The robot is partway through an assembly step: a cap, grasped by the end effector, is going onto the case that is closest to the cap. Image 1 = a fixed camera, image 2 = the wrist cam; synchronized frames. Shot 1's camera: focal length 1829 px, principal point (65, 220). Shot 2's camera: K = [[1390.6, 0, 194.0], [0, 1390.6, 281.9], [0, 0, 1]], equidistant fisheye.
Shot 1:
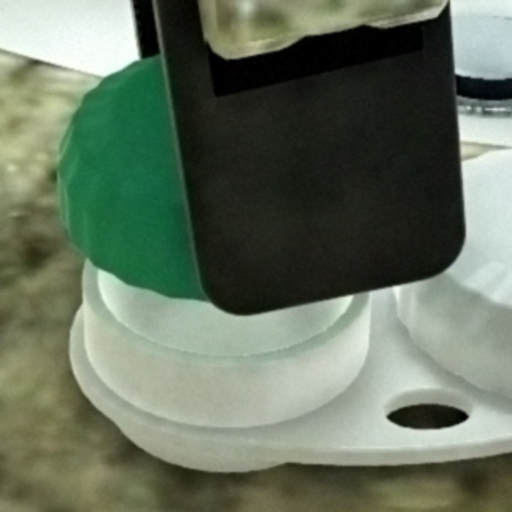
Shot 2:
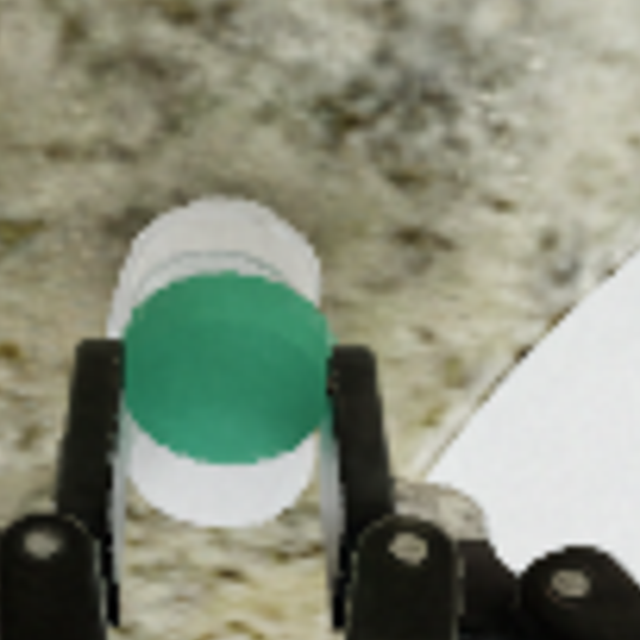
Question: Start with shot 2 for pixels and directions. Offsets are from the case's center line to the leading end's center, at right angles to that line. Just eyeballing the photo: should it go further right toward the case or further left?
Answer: It should go further left.
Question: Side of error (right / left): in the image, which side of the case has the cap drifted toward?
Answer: Right
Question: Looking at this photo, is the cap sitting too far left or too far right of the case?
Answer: It's sitting too far right.
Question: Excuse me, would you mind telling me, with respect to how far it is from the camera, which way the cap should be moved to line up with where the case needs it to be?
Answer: Nearer the camera
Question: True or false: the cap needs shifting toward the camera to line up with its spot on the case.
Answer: True
